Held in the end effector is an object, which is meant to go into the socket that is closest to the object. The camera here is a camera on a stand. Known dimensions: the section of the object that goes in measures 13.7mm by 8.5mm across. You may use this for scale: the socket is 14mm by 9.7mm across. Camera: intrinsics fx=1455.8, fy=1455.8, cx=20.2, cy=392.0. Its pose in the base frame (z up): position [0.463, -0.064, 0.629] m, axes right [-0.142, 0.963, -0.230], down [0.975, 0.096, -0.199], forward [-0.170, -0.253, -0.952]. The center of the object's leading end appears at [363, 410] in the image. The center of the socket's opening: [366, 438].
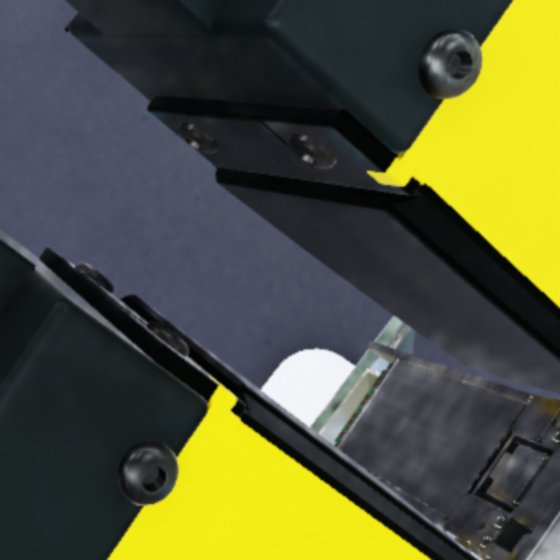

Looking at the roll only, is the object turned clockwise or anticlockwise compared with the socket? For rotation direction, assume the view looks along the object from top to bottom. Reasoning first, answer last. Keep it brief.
Across its bottom, its midline runs from [328, 461] to [398, 358]
Matched to the socket, that would run from [325, 459] to [401, 360]
So it's rolled about 4° anticlockwise
=> Anticlockwise
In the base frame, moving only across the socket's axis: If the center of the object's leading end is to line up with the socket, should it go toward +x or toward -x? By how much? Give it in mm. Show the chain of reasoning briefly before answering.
Move to the right ≈ 0.2 mm, along [-0.15, 0.99, 0.00]
Move toward the bottom of the picture ≈ 0.1 mm, along [0.99, 0.15, 0.00]
x: 0.2 × -0.15 + 0.1 × 0.99 = 0.1 mm
=> +x, 0.1 mm
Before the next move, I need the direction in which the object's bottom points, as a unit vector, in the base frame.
[-0.30, -0.37, -0.88]
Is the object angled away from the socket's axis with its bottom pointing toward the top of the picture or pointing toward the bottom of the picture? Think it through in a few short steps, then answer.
Bottom at [363, 410]
30 mm back along its center line: [477, 464]
If it were straight, that would be at [361, 348]
The difference has a component of 113.4 px toward the bottom of the picture
At about 10.85 px/mm, that's 113.4 / 10.85 = 10.5 mm
Its top leans asin(10.5 / 30) = 20° that way, so its bottom points toward the top of the picture
=> Up
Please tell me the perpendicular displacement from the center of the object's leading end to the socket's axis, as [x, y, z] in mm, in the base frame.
[0.0, 0.3, 0.0]
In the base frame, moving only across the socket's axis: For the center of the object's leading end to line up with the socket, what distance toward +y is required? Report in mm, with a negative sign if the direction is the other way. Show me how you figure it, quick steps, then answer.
Move to the right ≈ 0.2 mm, along [-0.15, 0.99, 0.00]
Move toward the bottom of the picture ≈ 0.1 mm, along [0.99, 0.15, 0.00]
y: 0.2 × 0.99 + 0.1 × 0.15 = 0.2 mm
=> +0.2
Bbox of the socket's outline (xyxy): [299, 370, 434, 508]
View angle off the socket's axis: 10°
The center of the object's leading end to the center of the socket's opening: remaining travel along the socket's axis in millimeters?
Hard to tell when looking along the axis: probably 7 to 26 mm. A side view would help.
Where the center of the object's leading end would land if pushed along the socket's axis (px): [364, 438]
